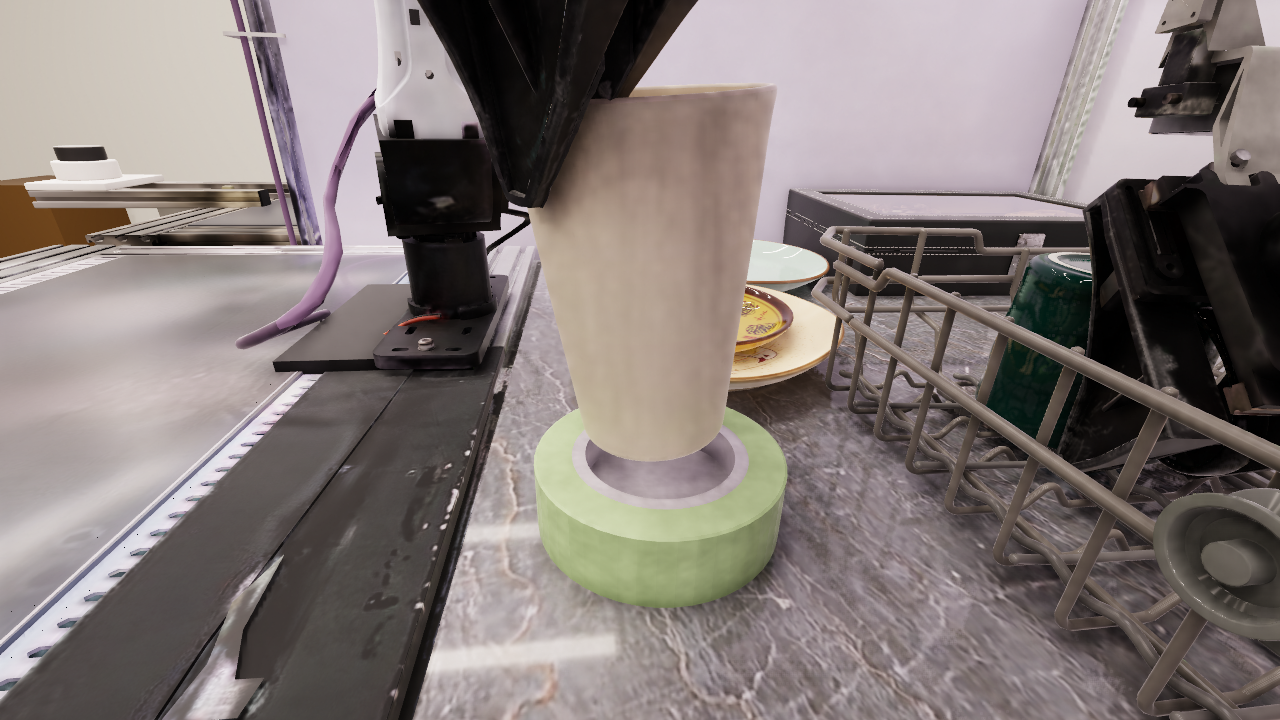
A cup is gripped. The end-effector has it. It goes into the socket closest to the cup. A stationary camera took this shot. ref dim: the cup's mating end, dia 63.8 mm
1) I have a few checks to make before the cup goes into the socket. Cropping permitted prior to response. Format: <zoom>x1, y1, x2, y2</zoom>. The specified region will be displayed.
<zoom>410, 40, 990, 620</zoom>
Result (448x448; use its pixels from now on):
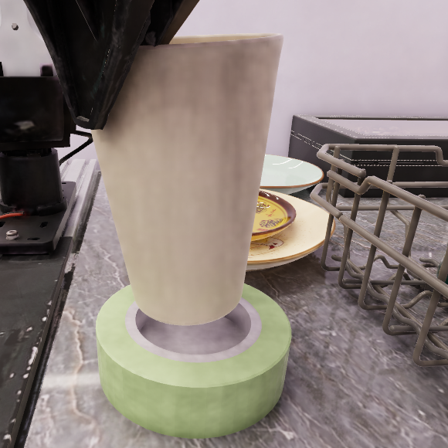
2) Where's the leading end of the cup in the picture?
(187, 293)
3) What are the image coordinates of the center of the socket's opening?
(193, 317)
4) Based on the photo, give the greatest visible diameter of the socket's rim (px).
116 px
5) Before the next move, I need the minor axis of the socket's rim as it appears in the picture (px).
66 px
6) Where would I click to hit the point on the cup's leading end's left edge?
(135, 294)
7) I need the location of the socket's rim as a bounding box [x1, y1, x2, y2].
[135, 288, 251, 354]
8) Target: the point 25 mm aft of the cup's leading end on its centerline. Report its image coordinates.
(186, 255)
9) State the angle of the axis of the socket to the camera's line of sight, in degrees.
56°
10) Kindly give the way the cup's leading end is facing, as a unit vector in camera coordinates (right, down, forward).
[0.05, 0.88, 0.48]
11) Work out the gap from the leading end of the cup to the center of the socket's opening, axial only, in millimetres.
10.7 mm
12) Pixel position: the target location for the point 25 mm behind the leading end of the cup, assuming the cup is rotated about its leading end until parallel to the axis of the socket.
(189, 253)
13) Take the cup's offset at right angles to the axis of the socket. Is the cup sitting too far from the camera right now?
Yes
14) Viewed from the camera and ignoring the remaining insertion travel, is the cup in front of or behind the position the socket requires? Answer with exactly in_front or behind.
behind
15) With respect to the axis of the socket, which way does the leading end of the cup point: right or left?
Right
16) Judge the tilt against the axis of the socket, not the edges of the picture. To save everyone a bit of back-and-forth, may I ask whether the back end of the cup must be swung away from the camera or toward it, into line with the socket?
Away
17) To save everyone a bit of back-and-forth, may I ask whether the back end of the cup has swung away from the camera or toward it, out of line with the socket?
Toward
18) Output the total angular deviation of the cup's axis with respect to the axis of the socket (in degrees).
6°
